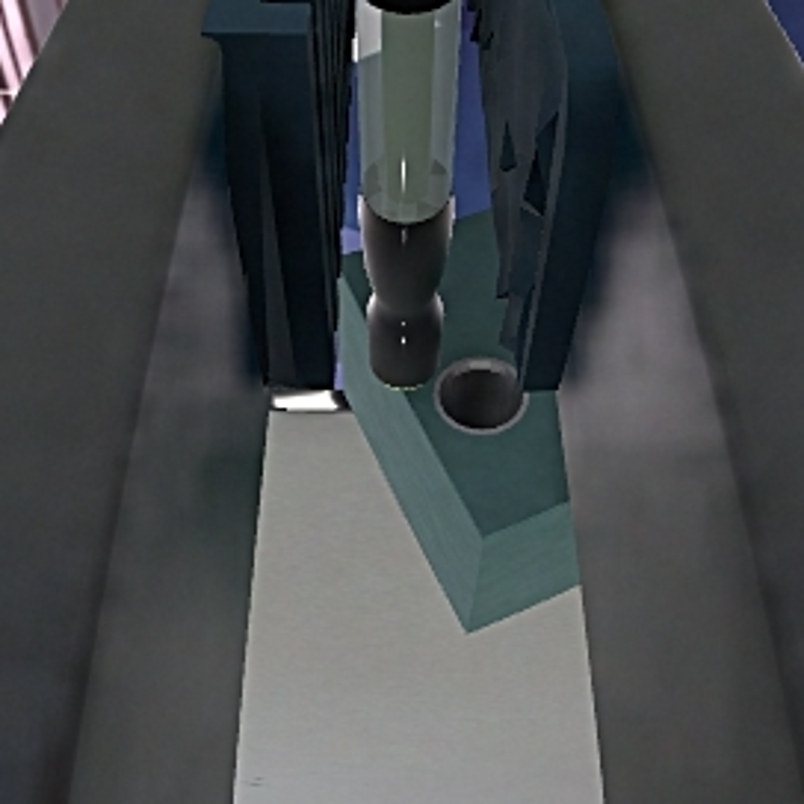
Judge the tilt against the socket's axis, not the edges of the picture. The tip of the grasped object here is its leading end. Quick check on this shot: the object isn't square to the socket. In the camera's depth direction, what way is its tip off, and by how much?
Away from the camera, 8°

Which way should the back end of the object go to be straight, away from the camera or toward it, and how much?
Away from the camera, 8 degrees.

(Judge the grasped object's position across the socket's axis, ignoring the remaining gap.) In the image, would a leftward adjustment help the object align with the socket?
No

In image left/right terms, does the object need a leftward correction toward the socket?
No
